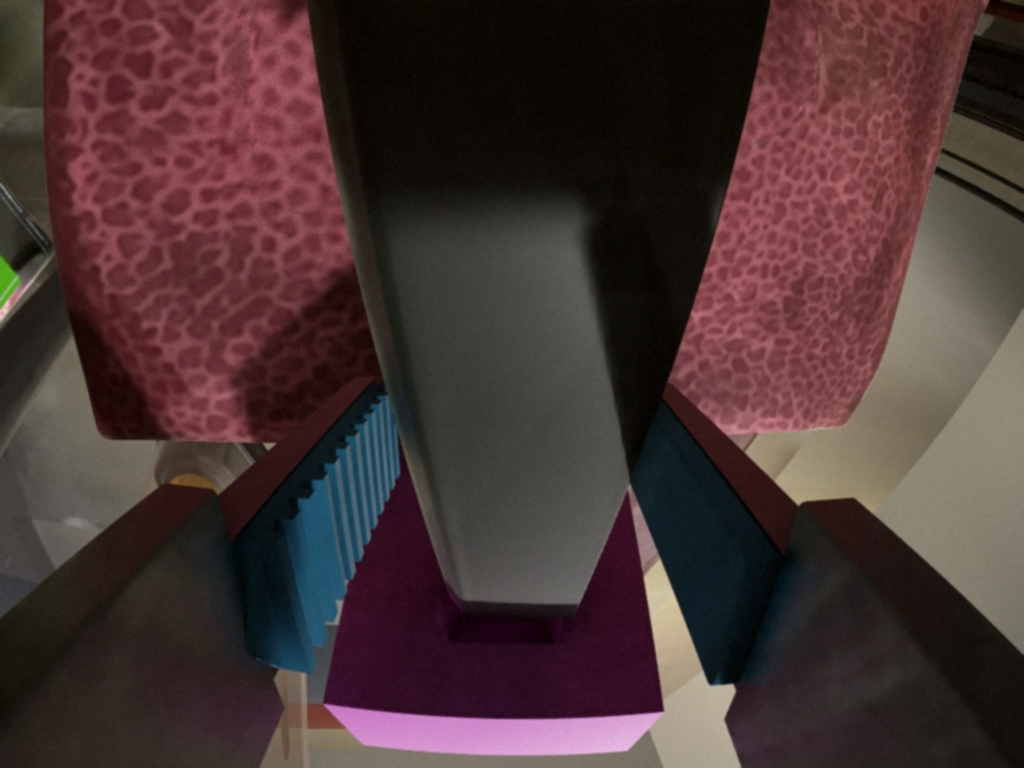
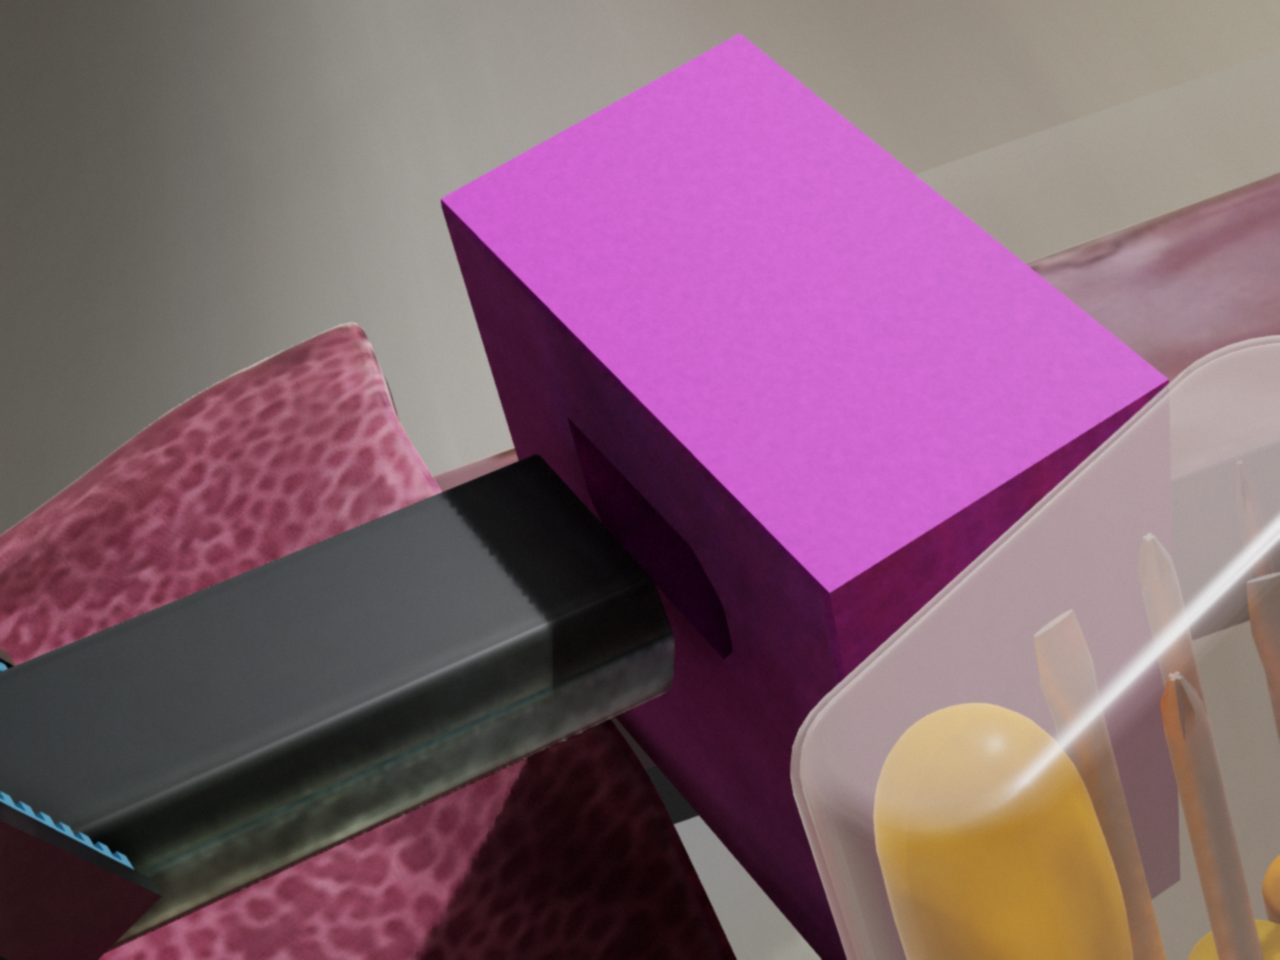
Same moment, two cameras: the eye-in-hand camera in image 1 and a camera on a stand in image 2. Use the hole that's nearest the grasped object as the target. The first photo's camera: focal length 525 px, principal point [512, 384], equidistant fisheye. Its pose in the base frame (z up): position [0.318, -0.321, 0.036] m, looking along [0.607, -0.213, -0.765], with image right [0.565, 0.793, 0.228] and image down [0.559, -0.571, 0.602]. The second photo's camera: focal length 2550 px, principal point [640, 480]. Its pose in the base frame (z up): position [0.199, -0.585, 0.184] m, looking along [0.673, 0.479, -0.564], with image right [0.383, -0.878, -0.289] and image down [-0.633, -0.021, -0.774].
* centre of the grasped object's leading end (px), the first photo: [510, 584]
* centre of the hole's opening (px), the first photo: [499, 610]
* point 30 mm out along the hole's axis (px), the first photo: [498, 562]
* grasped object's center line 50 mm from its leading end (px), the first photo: [511, 519]
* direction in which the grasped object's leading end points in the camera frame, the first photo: [-0.01, 0.64, 0.76]
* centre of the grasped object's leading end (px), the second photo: [605, 580]
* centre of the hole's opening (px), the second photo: [652, 544]
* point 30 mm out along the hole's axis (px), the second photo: [486, 645]
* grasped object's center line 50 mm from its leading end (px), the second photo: [315, 707]
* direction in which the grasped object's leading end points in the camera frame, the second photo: [0.84, -0.35, 0.41]
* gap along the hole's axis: 7.7 mm
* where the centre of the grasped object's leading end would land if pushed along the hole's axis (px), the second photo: [646, 555]
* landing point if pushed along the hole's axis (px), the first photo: [510, 595]
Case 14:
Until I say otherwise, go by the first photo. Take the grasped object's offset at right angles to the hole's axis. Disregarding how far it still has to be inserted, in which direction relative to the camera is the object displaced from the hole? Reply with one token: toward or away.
away
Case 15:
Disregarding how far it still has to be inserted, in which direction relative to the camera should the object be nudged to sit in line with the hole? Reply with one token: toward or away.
toward
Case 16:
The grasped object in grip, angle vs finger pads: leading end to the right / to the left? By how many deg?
left, 0.1°
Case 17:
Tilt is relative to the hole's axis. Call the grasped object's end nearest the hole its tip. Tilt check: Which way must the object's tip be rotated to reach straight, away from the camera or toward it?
The tip must be rotated 11.9° toward the camera.
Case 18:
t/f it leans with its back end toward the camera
true
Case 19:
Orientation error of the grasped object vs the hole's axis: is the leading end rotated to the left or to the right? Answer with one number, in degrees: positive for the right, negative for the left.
0.3
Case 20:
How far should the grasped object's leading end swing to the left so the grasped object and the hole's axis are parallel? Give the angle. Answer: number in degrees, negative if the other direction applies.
0.3
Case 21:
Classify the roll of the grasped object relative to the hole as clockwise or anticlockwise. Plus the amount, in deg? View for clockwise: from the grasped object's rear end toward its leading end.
clockwise, 1.0°
